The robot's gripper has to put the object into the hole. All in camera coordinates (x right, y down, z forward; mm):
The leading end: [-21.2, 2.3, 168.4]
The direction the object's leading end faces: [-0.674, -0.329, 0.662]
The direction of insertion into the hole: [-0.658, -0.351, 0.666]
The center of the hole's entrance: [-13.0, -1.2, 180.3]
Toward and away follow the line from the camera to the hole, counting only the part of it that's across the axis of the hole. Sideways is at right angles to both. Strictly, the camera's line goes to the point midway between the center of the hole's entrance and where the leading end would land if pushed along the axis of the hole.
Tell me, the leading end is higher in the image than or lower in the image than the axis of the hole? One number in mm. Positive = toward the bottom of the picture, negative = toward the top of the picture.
8
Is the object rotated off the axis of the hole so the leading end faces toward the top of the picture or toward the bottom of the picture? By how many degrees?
Down, 1.5°
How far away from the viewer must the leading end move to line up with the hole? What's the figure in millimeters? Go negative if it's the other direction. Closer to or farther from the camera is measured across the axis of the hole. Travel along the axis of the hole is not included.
12
